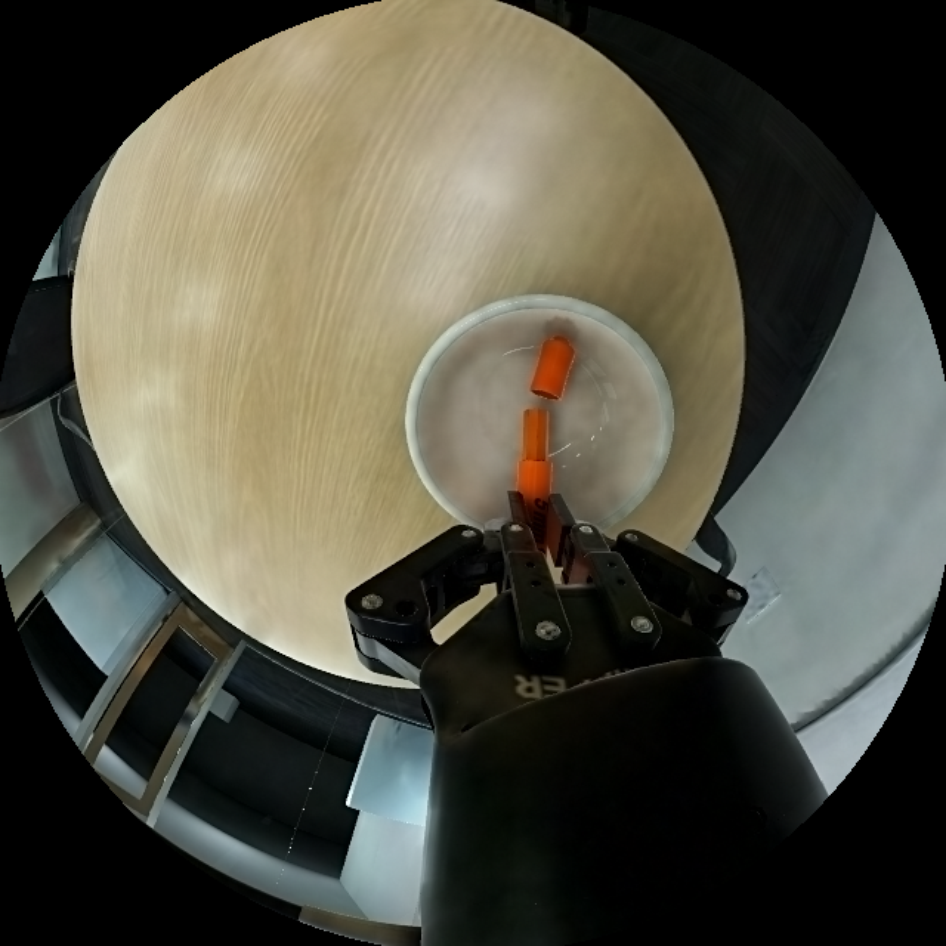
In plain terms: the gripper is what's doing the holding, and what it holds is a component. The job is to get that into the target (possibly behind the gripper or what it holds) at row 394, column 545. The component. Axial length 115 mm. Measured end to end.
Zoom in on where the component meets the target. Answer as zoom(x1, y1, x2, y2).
zoom(470, 350, 620, 500)
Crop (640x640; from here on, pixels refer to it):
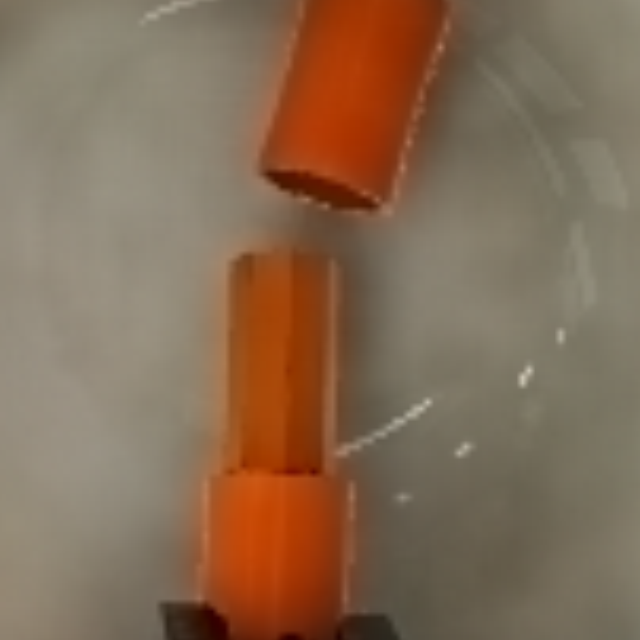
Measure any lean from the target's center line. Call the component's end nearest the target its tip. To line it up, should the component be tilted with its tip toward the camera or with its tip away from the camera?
Tilt it 7° with its tip toward the camera.
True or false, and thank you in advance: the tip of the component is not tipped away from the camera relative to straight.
False
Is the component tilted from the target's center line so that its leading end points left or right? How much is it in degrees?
16 degrees left
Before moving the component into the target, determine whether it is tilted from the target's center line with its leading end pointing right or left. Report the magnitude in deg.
16 degrees left
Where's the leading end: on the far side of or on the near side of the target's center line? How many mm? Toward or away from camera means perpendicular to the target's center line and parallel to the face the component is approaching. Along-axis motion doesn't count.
Hard to tell from this view: somewhere between 9 mm to the near side and 7 mm to the far side. I'd look again from closer, or from another side.
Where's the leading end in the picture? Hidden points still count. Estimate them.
[285, 263]
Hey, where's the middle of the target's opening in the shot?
[321, 190]
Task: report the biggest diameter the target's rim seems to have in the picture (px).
122
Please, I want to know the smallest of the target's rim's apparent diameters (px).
25
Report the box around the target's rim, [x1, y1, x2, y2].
[263, 168, 380, 212]
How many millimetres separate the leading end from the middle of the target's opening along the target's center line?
9 mm
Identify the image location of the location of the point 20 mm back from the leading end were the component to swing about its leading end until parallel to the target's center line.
[236, 416]
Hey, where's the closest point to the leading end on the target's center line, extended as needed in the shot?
[299, 262]
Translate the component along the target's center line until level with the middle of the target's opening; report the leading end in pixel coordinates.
[306, 193]
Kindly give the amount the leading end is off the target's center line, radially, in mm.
5
